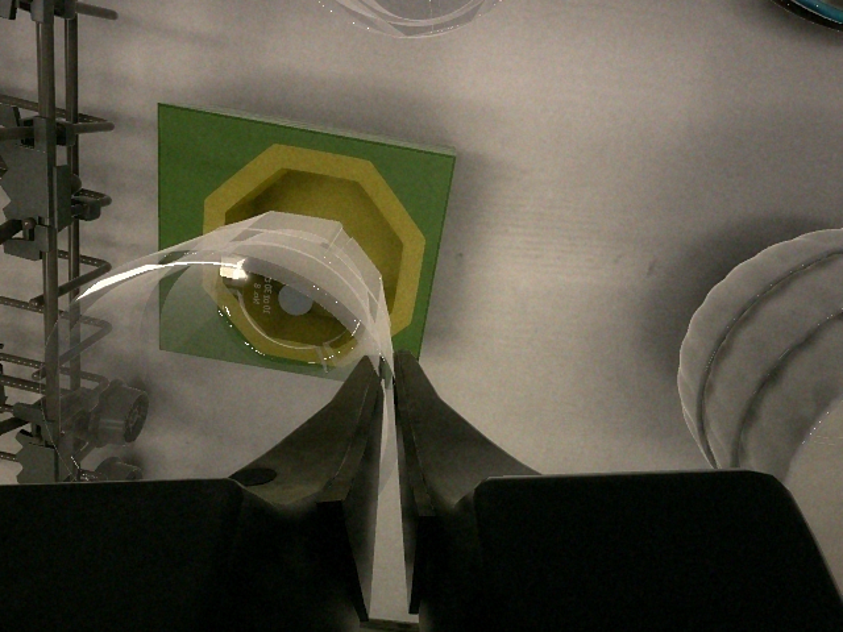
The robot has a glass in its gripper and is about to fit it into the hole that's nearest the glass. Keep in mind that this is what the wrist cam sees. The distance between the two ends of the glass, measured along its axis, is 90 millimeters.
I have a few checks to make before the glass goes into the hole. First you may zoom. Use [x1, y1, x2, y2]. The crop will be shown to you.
[90, 50, 540, 500]
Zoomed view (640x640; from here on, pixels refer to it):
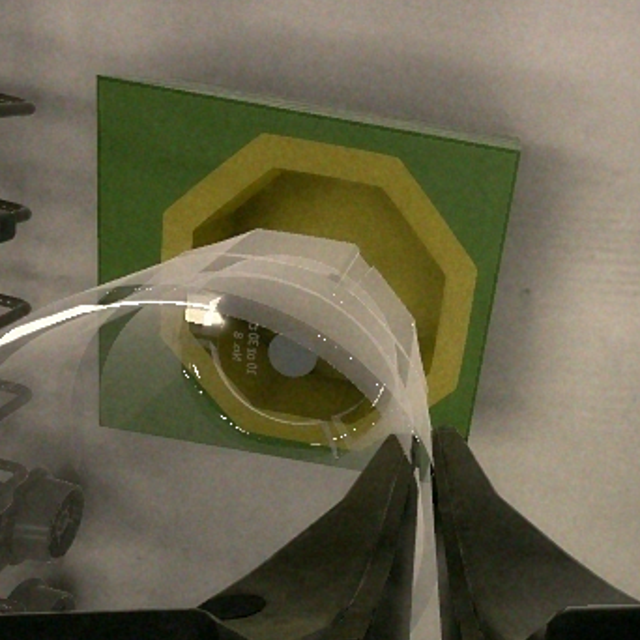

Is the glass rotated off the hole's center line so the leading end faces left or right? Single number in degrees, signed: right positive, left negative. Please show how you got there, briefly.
Leading end at (297, 346)
50 mm back along its center line: (251, 426)
If it were straight, that would be at (236, 421)
The difference has a component of 14.3 px right
At about 4.64 px/mm, that's 14.3 / 4.64 = 3.1 mm
Its rear end leans asin(3.1 / 50) = 4° that way, so its leading end points left
Answer: -4

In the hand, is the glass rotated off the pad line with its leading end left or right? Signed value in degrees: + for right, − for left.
+2

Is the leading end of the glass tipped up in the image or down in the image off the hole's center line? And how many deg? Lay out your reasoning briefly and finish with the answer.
Leading end at (297, 346)
50 mm back along its center line: (251, 426)
If it were straight, that would be at (236, 421)
The difference has a component of 4.9 px down in the image
At about 4.33 px/mm, that's 4.9 / 4.33 = 1.1 mm
Its rear end leans asin(1.1 / 50) = 1° that way, so its leading end points up in the image
Answer: up, 1 degree

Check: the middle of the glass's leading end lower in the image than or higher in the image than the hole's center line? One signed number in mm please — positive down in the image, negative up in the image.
+10.5

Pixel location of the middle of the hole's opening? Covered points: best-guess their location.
(314, 303)

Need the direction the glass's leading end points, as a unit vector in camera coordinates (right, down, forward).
[-0.01, -0.38, 0.93]

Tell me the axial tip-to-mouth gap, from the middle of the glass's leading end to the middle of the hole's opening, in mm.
5.8 mm

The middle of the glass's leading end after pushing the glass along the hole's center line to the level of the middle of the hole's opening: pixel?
(302, 339)
